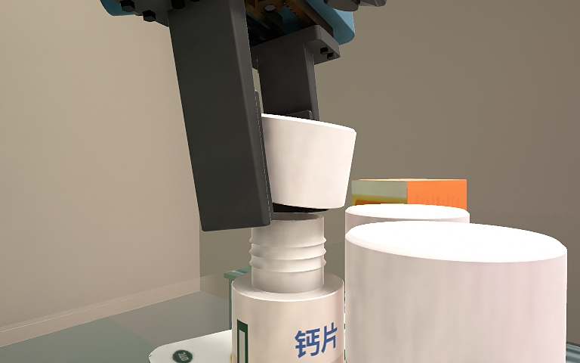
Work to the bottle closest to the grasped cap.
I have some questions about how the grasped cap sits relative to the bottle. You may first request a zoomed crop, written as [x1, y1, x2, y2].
[180, 70, 370, 260]
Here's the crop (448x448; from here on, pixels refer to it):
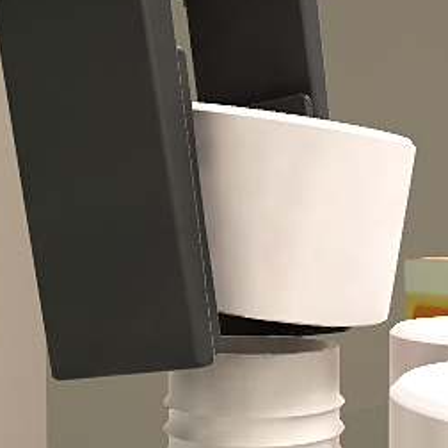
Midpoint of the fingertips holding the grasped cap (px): [221, 346]
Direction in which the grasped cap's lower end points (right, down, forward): [-0.15, 0.98, 0.10]
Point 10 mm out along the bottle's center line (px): [253, 278]
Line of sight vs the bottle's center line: 83.4°
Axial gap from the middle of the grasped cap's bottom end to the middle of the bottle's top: 0.007 m
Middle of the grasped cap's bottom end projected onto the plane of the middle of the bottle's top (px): [256, 344]
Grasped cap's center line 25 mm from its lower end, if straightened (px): [254, 132]

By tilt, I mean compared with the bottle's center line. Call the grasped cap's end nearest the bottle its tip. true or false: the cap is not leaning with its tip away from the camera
false

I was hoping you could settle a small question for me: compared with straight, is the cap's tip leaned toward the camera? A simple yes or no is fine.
No

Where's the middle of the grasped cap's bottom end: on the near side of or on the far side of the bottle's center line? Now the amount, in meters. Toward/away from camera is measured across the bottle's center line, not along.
Can't tell exactly from this view: somewhere between 0.006 m to the near side and 0.004 m to the far side. I'd look again from closer, or from another side.
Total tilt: 10.0°
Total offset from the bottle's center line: 0.000 m
